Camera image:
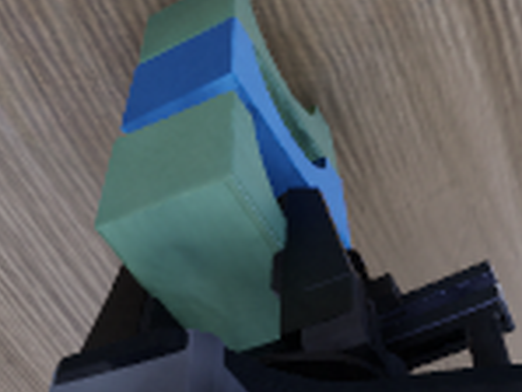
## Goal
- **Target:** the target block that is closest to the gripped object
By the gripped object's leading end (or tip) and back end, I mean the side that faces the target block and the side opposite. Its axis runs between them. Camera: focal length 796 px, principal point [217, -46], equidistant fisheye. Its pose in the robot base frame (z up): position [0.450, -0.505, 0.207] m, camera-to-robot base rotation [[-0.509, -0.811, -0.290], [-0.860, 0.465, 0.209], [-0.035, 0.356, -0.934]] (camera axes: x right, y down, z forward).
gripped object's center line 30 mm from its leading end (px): [236, 304]
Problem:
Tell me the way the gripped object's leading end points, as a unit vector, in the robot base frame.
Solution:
[0.01, -0.01, -1.00]
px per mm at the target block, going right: 4.3
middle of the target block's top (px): [241, 194]
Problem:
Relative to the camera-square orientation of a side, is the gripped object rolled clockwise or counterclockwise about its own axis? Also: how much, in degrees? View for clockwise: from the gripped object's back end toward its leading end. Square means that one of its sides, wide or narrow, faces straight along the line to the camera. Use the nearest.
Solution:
counterclockwise, 29°
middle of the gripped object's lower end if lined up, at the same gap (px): [241, 203]
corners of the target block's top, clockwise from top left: [116, 127], [233, 70], [354, 251], [248, 294]
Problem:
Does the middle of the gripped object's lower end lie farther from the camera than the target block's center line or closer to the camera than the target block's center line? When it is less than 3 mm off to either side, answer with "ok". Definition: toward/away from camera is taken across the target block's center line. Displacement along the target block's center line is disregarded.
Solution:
ok
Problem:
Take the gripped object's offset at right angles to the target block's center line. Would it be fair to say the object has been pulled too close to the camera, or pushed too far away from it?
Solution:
pushed
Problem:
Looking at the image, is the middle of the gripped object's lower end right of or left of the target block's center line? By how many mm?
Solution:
left, 1 mm
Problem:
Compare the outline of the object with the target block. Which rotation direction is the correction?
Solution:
Counterclockwise
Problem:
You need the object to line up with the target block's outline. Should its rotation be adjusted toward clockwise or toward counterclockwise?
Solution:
It should be adjusted toward counterclockwise.
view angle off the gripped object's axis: 40°
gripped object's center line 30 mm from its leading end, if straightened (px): [236, 302]
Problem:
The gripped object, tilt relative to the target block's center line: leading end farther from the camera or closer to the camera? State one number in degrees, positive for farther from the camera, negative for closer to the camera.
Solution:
-1
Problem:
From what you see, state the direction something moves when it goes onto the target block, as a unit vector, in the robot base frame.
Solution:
[0.00, 0.00, -1.00]
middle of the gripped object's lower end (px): [238, 210]
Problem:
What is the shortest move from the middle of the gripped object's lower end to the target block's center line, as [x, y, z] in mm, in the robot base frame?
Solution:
[1.5, -1.6, 0.0]
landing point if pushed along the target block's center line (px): [238, 201]
